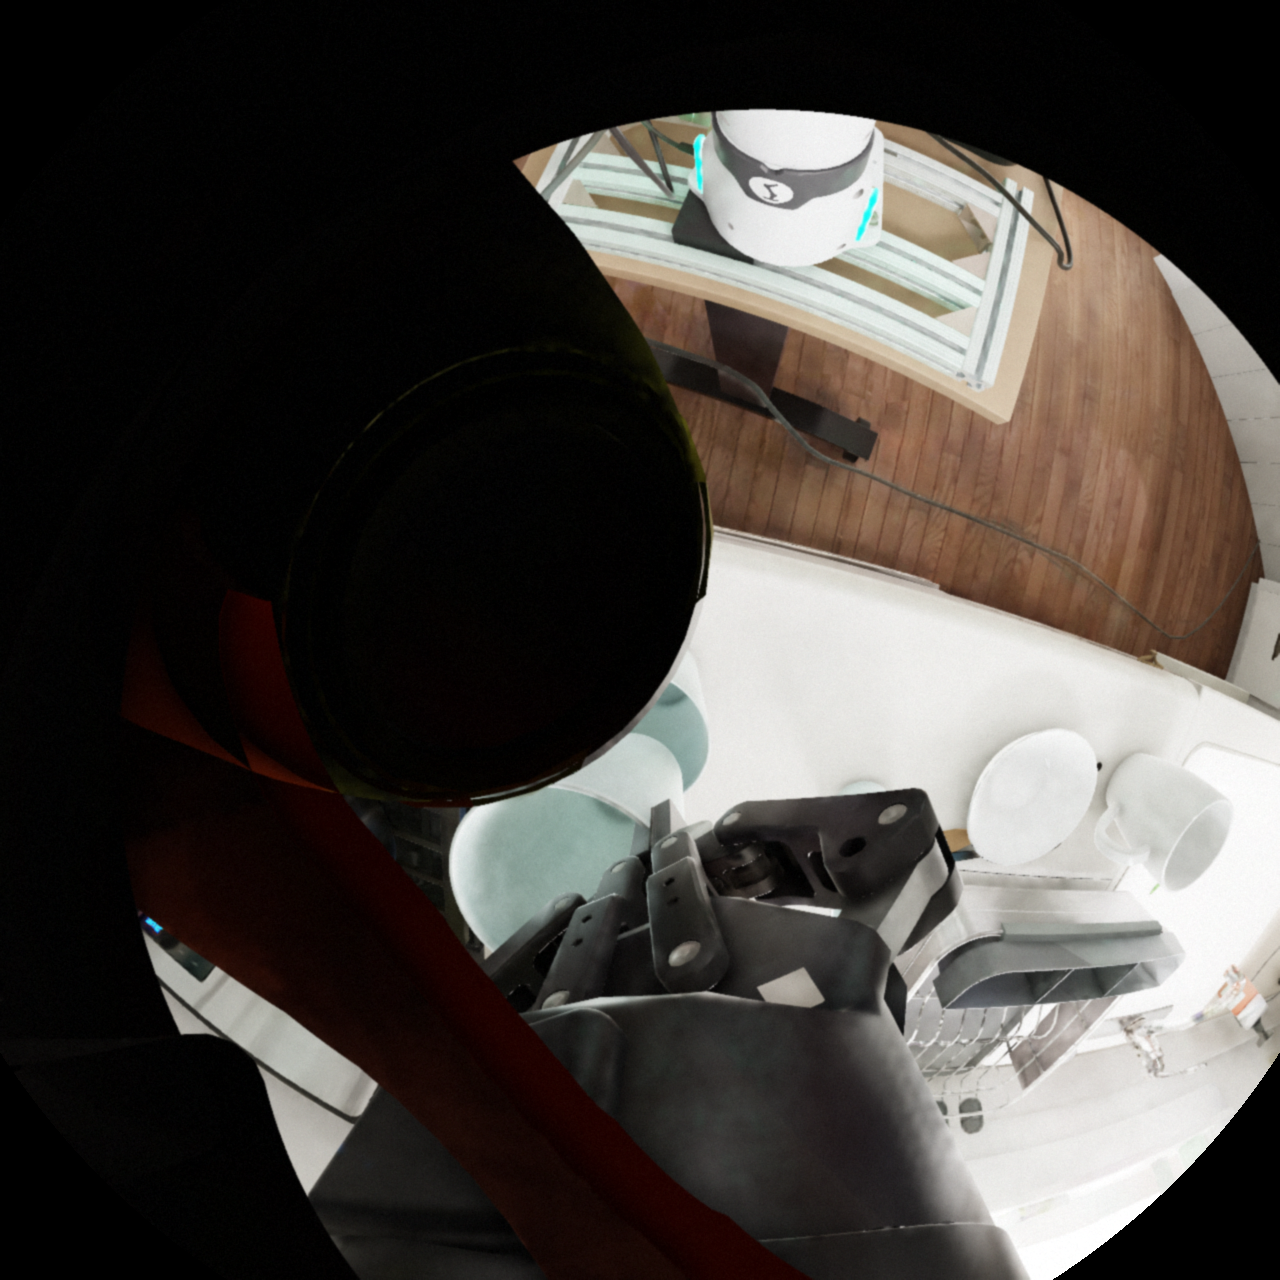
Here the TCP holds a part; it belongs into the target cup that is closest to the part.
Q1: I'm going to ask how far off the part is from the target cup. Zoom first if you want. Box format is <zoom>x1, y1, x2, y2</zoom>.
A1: <zoom>410, 640, 880, 1110</zoom>
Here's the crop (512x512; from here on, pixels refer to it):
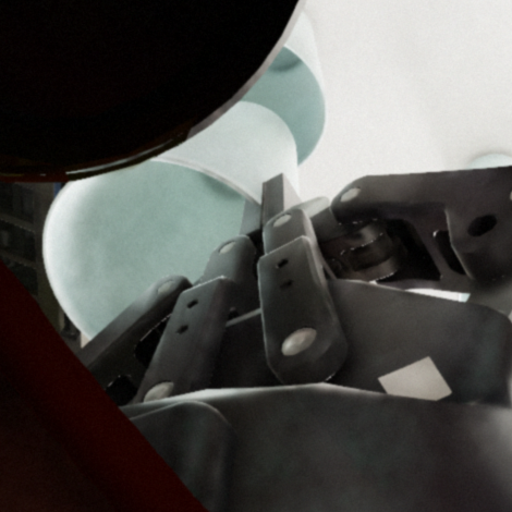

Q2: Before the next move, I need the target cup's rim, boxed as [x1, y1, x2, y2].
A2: [164, 33, 323, 178]

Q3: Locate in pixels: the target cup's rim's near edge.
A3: x=270, y=39

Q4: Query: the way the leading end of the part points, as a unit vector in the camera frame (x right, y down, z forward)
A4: [0.18, -0.08, 0.98]

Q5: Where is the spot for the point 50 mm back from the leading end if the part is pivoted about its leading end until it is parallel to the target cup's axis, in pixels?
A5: x=223, y=205

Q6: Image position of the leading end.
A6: x=243, y=151

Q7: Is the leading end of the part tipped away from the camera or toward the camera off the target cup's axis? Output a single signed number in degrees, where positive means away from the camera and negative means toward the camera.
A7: 9.1

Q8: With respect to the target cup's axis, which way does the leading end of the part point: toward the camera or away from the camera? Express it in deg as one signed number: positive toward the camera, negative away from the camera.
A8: -9.1

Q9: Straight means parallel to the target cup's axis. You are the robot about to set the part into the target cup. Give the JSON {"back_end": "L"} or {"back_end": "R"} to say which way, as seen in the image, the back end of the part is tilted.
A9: {"back_end": "L"}

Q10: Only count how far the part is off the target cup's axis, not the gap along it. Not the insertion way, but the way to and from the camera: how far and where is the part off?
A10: 18.3 mm too far from the camera

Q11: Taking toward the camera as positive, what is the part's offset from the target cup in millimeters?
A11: -18.3 mm

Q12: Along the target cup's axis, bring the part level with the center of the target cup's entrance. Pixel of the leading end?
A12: x=246, y=144

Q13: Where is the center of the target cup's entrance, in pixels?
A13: x=242, y=110

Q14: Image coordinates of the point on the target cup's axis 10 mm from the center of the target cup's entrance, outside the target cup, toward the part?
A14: x=239, y=119
